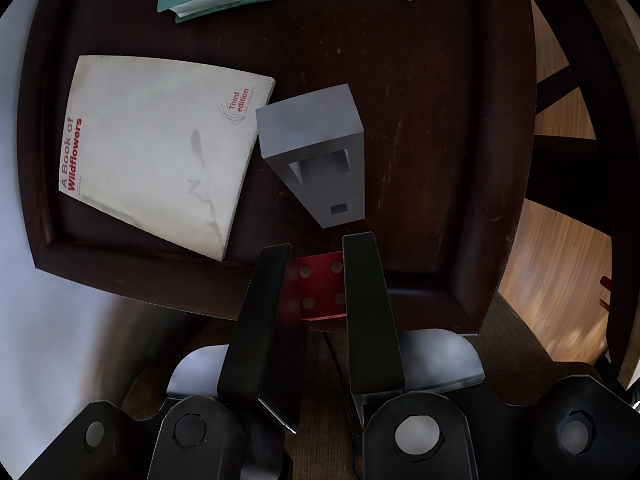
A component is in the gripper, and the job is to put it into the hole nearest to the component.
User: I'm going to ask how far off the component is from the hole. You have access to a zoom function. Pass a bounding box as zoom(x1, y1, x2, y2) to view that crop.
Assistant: zoom(170, 110, 440, 380)
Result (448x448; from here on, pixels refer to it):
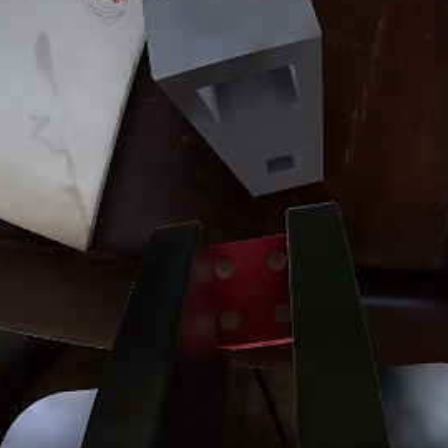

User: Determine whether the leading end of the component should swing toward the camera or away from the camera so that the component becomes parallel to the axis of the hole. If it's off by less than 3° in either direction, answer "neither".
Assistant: toward

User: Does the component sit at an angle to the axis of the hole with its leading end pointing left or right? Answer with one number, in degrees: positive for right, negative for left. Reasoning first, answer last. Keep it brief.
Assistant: Leading end at (254, 250)
10 mm back along its center line: (263, 313)
If it were straight, that would be at (268, 312)
The difference has a component of 4.6 px left
At about 6.45 px/mm, that's 4.6 / 6.45 = 0.7 mm
Its back end leans asin(0.7 / 10) = 4° that way, so its leading end points right
=> 4

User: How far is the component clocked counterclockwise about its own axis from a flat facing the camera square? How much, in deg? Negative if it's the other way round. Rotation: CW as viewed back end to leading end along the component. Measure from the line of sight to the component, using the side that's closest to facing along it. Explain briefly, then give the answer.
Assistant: Across its leading end, its midline runs from (210, 258) to (300, 243)
Square to the camera, that would run from (208, 256) to (300, 244)
So it's rolled about 8° counterclockwise
=> 8

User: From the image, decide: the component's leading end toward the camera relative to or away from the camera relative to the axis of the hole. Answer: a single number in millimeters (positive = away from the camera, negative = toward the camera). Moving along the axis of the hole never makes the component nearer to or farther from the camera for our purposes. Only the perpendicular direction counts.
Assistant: -0.4

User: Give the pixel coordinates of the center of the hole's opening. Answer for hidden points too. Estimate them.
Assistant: (252, 96)

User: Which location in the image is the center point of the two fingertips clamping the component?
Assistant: (256, 267)

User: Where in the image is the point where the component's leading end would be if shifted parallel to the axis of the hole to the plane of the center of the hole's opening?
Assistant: (222, 101)

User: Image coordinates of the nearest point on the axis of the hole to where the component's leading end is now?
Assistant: (286, 244)
